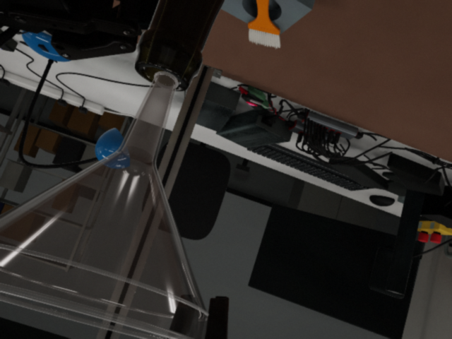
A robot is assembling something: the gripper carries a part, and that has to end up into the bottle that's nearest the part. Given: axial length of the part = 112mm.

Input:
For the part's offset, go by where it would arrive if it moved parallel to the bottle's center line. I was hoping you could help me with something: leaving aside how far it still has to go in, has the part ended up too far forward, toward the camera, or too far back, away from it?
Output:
forward
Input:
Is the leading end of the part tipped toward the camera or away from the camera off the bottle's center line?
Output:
away
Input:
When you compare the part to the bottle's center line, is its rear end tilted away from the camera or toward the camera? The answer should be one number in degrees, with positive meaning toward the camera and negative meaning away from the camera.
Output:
16.0
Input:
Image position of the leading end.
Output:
(166, 79)
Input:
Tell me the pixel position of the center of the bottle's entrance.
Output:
(161, 77)
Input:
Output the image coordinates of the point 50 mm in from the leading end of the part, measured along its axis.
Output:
(131, 169)
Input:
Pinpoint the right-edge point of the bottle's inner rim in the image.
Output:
(180, 85)
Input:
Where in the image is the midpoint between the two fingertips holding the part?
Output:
(204, 322)
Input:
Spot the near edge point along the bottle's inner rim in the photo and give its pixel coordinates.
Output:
(163, 71)
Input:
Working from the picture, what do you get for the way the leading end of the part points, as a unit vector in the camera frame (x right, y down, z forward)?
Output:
[0.23, -0.87, 0.44]
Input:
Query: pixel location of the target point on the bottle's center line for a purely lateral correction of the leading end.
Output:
(159, 82)
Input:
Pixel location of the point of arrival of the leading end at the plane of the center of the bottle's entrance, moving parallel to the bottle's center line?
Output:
(168, 74)
